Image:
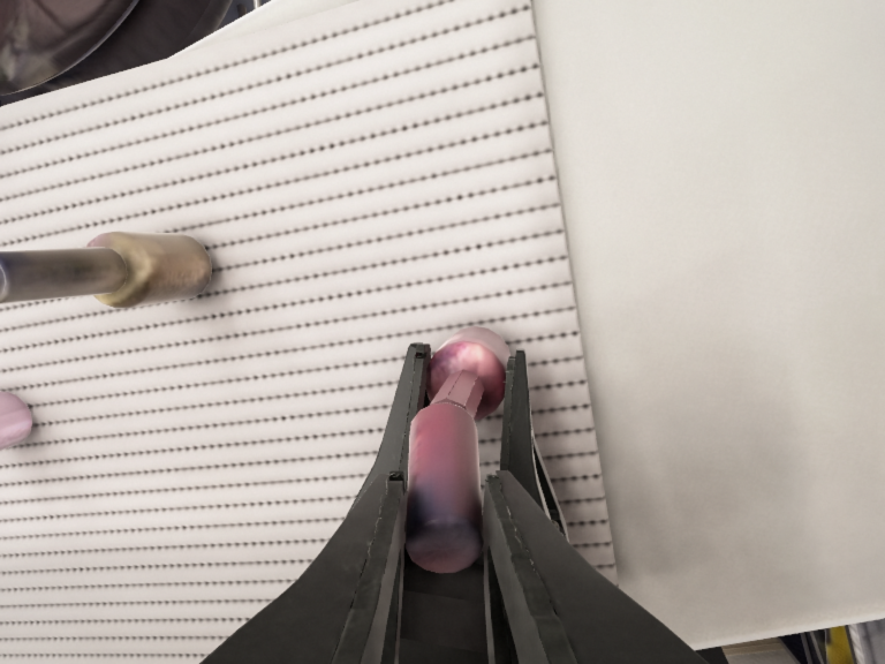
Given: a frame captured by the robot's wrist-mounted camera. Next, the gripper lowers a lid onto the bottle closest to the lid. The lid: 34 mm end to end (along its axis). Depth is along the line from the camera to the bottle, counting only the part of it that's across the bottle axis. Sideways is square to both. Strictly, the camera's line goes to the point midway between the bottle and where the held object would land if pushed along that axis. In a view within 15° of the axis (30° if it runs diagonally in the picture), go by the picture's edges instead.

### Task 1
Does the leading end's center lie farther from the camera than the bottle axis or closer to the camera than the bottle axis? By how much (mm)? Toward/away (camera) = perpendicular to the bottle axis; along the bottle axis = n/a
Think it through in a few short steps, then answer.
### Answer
Leading end at (443, 428), bottle at (447, 422)
Gap along the axis ≈ 5.3 mm
Pushed straight on, it lands at (447, 421)
Its miss has a component of 0.9 px closer to the camera
Scale that way ≈ 3.74 px/mm
Offset = 0.9 / 3.74 = 0.2 mm
Answer: 0.2 mm closer
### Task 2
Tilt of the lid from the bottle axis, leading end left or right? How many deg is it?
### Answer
16 deg left
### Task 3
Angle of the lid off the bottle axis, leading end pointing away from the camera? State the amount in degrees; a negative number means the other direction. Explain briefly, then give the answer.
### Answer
Leading end at (443, 428)
30 mm back along its center line: (444, 532)
If it were straight, that would be at (414, 488)
The difference has a component of 30.9 px farther from the camera
At about 4.9 px/mm, that's 30.9 / 4.9 = 6.3 mm
Its back end leans asin(6.3 / 30) = 12° that way, so its leading end points closer to the camera
Answer: -12
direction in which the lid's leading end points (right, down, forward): [0.00, -0.47, 0.88]
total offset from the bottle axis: 0.4 mm
